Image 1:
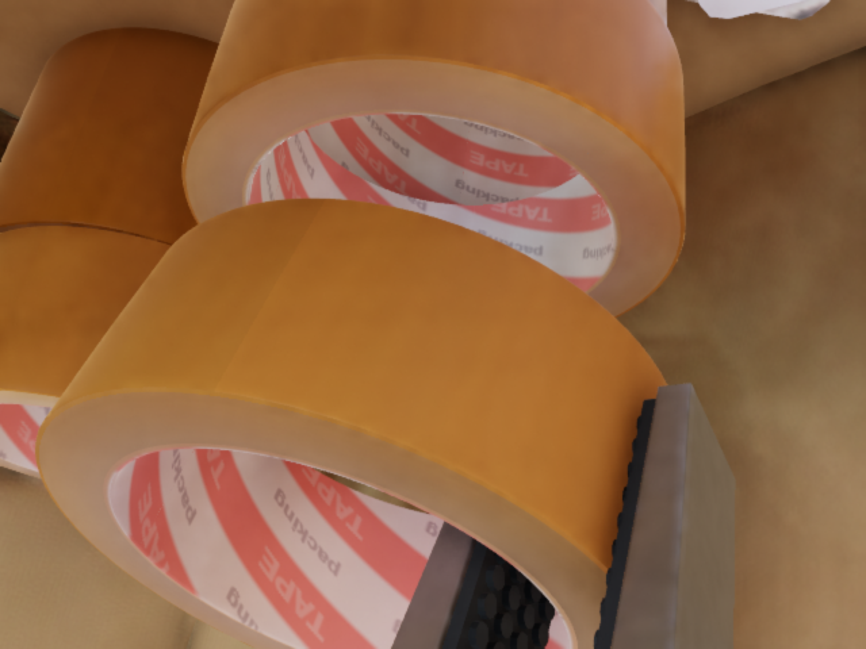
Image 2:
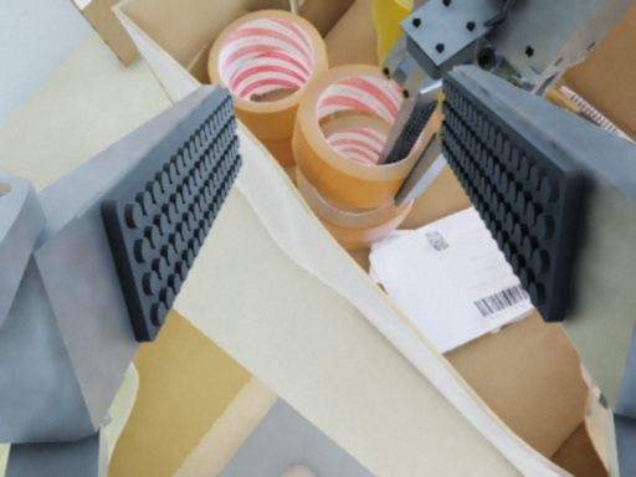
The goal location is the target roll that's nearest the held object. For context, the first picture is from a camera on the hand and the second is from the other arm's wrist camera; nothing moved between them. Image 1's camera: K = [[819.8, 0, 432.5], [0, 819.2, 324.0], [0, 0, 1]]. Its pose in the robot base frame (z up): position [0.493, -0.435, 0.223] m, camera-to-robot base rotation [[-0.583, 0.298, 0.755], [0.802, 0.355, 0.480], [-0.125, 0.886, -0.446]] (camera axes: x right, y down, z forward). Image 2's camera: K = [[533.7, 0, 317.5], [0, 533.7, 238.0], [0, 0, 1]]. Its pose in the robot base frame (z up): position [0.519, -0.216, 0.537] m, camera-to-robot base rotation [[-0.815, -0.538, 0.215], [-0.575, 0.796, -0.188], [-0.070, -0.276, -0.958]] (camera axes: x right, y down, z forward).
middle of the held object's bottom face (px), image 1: (402, 410)
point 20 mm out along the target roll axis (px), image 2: (356, 160)
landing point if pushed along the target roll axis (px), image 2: (358, 170)
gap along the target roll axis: 0.039 m
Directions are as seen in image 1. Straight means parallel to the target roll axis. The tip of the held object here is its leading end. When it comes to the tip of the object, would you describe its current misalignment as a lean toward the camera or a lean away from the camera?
Away
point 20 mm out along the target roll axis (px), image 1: (416, 323)
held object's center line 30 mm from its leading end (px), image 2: (368, 124)
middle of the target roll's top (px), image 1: (429, 238)
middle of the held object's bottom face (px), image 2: (358, 149)
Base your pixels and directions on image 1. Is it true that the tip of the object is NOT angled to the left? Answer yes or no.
yes
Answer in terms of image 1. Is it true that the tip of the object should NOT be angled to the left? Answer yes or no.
no
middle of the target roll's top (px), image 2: (356, 170)
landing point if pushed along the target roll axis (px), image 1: (429, 234)
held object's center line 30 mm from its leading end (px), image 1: (344, 557)
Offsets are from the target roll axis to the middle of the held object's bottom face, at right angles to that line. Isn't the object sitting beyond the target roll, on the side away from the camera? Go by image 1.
No
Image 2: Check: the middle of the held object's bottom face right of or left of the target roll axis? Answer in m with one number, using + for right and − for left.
+0.001
